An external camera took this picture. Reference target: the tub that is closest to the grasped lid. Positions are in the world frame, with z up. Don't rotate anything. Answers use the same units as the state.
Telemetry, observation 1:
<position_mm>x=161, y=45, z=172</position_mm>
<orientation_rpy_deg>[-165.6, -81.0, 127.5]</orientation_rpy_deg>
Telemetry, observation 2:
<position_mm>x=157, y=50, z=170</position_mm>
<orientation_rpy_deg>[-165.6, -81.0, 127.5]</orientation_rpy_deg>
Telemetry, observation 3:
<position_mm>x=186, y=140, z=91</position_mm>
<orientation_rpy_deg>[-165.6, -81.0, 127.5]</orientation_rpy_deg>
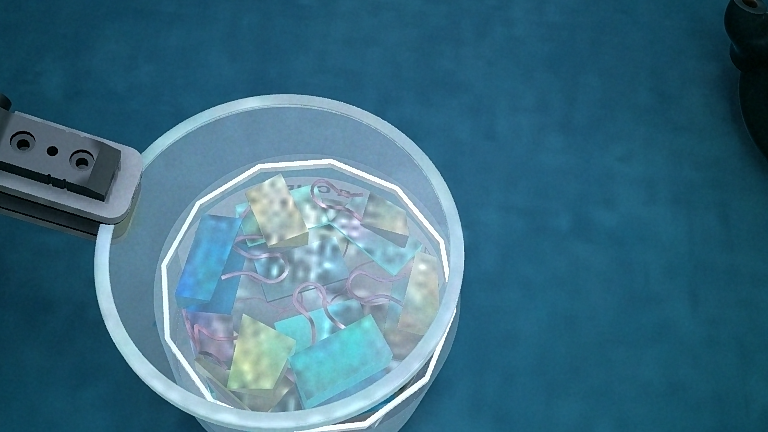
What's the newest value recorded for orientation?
[-165.6, -81.0, 127.5]
